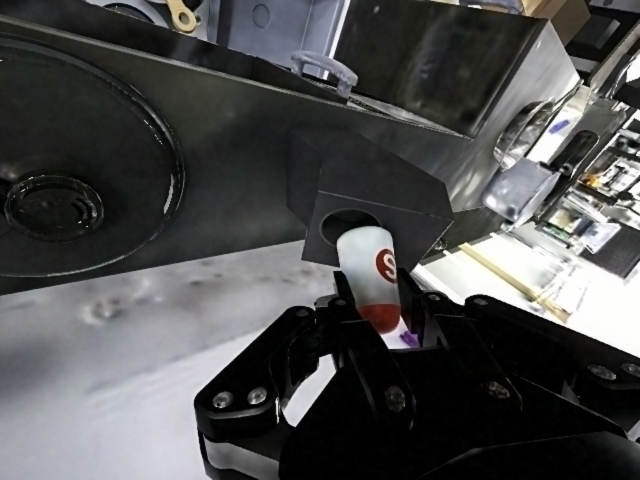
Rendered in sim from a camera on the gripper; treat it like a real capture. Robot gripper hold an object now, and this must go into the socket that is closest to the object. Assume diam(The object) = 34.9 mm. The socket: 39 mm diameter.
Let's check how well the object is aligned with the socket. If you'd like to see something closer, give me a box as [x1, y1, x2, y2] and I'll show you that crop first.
[270, 160, 440, 330]
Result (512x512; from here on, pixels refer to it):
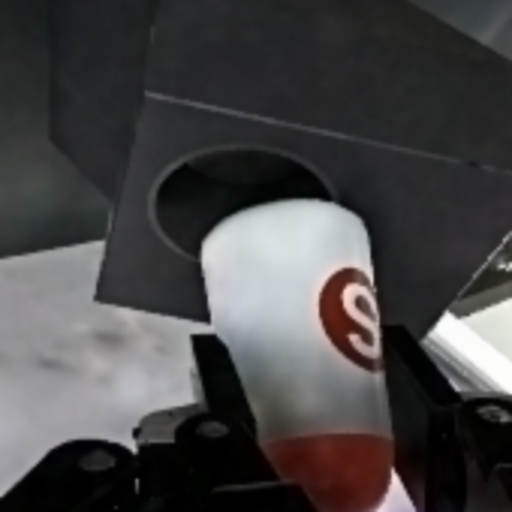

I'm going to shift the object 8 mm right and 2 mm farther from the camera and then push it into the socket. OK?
No. That move goes the wrong way. Swing the object's back end 8° left and 13° closer to the camera, pivoting on its leading end. Move the object 8 mm left and 2 mm farther from the camera. Then slide it straight in.

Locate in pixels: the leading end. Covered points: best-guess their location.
x=281, y=233

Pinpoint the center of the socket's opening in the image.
x=242, y=213

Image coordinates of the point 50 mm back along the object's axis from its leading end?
x=316, y=472

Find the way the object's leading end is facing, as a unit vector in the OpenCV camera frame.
[-0.06, -0.89, 0.45]

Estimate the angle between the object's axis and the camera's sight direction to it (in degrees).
64°

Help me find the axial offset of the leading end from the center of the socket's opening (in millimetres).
7 mm

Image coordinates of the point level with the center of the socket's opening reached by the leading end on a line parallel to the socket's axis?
x=281, y=209

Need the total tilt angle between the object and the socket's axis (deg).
16°
